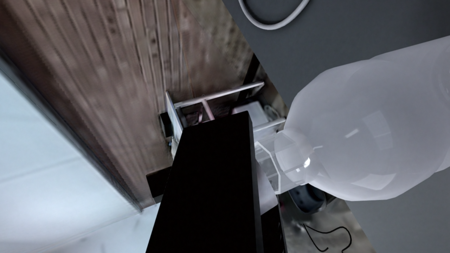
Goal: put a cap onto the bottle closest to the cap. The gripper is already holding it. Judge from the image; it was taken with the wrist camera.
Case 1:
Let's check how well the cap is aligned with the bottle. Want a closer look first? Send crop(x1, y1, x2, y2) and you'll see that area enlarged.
crop(190, 100, 310, 220)
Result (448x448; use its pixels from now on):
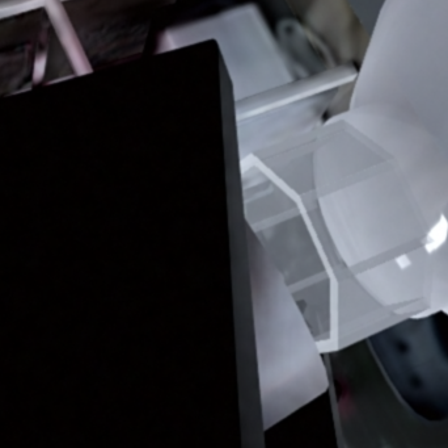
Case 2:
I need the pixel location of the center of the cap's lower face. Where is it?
[249, 266]
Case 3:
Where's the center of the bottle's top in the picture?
[277, 255]
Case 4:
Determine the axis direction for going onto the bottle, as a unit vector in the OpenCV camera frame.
[0.90, -0.30, 0.31]
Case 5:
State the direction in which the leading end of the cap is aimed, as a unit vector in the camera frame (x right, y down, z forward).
[0.87, -0.48, 0.12]
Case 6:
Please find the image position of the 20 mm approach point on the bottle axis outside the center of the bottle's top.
[129, 316]
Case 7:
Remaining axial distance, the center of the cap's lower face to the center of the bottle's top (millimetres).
5.5 mm
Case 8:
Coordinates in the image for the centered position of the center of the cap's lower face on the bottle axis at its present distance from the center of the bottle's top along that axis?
[238, 271]
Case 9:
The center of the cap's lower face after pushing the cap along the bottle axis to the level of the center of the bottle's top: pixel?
[290, 250]
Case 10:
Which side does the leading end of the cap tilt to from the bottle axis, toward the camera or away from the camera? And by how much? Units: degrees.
13.1° toward
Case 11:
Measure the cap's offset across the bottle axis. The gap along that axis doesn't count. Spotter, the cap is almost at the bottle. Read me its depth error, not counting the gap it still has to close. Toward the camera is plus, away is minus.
+4.2 mm
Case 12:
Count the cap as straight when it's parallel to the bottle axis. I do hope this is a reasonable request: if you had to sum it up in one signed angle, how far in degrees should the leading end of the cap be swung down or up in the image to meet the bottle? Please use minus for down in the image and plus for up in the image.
-8.2°
